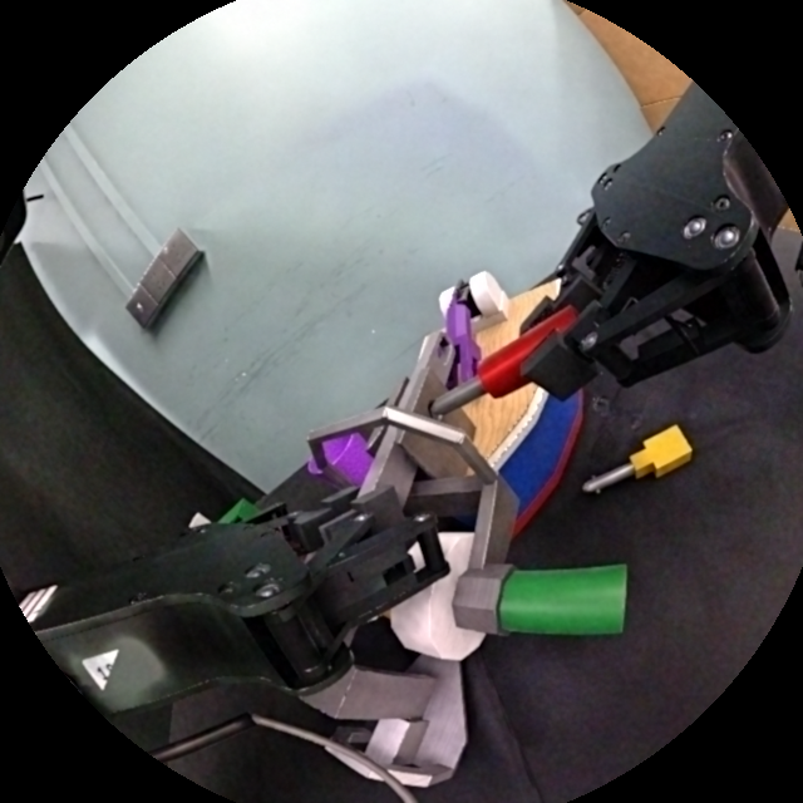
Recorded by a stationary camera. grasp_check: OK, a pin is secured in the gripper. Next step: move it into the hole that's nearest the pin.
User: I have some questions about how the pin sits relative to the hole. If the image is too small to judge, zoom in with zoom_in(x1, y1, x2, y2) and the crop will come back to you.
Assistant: zoom_in(370, 310, 500, 440)
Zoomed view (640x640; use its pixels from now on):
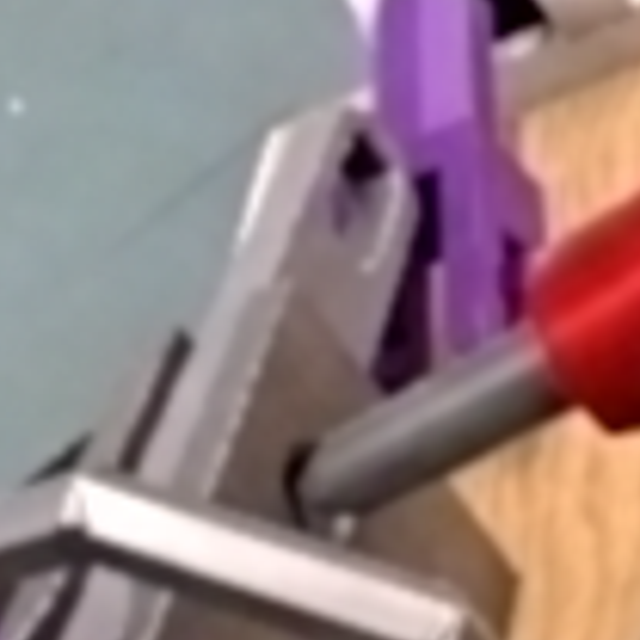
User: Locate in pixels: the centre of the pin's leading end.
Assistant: (315, 496)
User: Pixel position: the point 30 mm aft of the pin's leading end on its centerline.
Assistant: (559, 362)
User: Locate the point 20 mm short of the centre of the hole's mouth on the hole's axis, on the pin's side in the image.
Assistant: (490, 447)
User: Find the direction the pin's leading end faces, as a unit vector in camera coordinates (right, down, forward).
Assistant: [-0.60, 0.39, 0.70]
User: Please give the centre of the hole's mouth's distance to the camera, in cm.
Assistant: 14.7 cm
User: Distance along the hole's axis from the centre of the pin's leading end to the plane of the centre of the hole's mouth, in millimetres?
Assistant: 4.1 mm
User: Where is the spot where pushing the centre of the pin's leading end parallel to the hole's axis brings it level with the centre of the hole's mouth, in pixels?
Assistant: (280, 505)
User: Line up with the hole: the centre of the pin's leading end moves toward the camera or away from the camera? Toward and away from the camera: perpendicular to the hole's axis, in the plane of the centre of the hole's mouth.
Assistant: away
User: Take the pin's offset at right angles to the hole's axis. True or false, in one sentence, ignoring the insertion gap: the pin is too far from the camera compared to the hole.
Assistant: False, it is not too far from the camera.
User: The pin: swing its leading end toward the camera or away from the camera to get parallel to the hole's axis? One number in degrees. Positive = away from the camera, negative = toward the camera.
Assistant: -7.3
